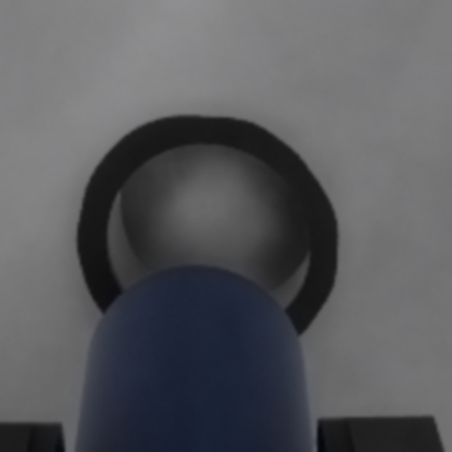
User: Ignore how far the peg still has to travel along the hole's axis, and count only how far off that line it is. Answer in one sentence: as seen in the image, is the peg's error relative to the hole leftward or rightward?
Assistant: Its error is rightward.
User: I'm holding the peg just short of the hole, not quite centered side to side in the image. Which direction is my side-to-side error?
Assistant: Rightward.
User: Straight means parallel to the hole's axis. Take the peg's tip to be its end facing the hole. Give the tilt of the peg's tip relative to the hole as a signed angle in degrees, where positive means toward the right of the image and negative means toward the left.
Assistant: -5°
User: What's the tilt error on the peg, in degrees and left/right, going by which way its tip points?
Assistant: 5° left
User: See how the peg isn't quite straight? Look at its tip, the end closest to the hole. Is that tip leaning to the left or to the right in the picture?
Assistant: Left
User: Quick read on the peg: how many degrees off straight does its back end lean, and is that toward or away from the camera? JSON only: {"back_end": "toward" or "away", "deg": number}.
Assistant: {"back_end": "toward", "deg": 6}
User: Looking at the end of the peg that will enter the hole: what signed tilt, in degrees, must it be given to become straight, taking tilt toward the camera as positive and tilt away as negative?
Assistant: 6°
